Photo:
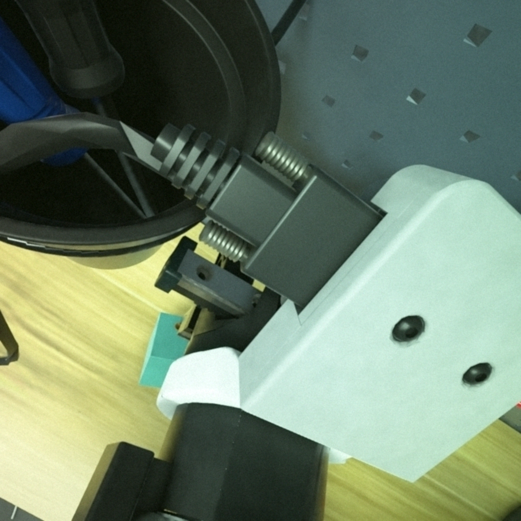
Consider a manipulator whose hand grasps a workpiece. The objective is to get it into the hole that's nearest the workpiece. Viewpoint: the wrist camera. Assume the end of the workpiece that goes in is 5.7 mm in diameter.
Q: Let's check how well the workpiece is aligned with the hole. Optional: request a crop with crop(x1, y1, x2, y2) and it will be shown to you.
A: crop(130, 270, 230, 370)
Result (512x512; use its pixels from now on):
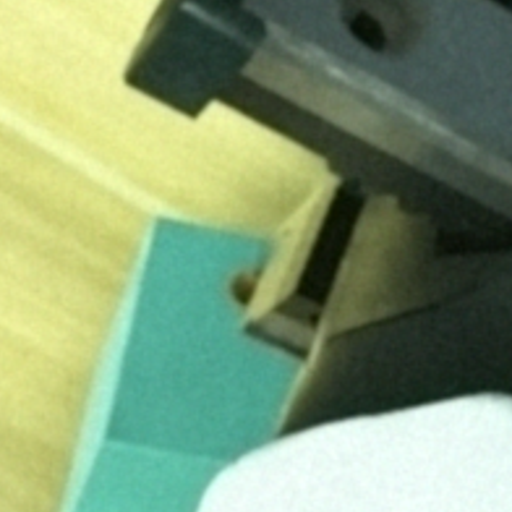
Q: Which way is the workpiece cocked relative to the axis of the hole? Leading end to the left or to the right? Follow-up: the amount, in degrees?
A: Unclear from this view: somewhere between 21° left and 9° right. I'd look again from closer, or from another side.
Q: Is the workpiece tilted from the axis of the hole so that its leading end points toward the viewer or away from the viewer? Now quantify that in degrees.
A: Hard to tell from this view: somewhere between 21° toward and 10° away. I'd look again from closer, or from another side.
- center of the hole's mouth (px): [251, 289]
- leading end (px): [256, 273]
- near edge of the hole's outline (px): [244, 306]
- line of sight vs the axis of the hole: 34°
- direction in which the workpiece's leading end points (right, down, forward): [-0.58, 0.51, 0.64]
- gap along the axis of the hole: 0.40 cm
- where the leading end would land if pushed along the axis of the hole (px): [250, 286]
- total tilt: 13°
